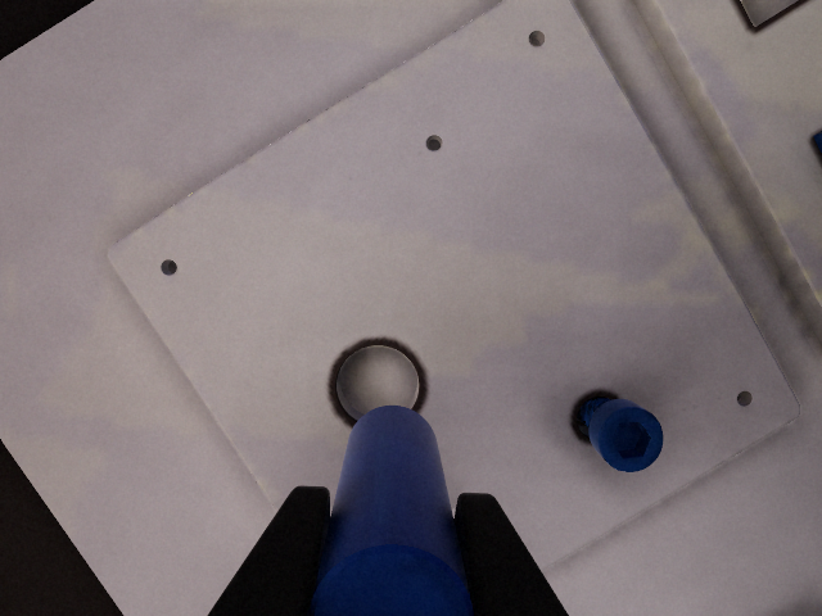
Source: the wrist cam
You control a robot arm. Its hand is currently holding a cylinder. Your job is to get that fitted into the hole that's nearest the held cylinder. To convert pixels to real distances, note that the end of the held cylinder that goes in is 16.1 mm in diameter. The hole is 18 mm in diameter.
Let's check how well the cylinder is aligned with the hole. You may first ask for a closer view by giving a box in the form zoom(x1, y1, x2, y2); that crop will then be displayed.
zoom(150, 126, 640, 616)
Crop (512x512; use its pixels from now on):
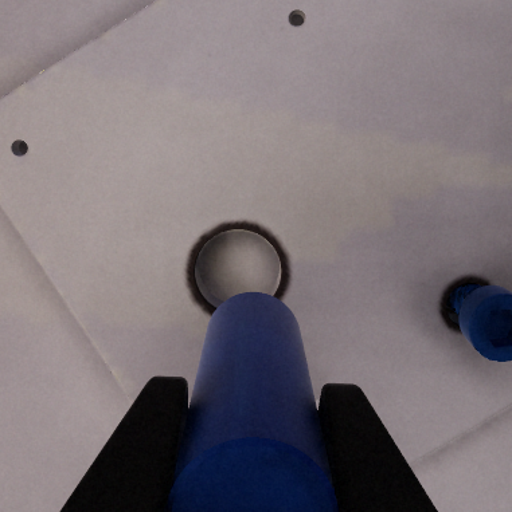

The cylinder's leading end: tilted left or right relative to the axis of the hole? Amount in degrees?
0°

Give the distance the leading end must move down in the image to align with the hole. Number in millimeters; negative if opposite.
-4.8

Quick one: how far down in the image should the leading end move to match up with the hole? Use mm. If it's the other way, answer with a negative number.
-4.8

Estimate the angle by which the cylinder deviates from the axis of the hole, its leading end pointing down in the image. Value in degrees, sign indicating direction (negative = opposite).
-1

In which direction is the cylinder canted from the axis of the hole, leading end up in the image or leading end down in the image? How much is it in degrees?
1° up

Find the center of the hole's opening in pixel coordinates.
[238, 272]

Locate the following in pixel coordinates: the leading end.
[253, 338]

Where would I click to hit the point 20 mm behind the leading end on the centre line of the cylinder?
[253, 388]

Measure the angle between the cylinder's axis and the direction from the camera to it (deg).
19

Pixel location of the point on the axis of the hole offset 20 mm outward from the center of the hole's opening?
[235, 296]

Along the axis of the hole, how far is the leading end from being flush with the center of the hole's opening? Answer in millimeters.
Can't tell exactly from nearly end-on: roughly 19 to 33 mm. A side view would settle it.

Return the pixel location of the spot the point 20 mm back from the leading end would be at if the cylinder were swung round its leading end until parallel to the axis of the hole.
[253, 385]

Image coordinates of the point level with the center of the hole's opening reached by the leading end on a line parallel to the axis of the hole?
[253, 295]
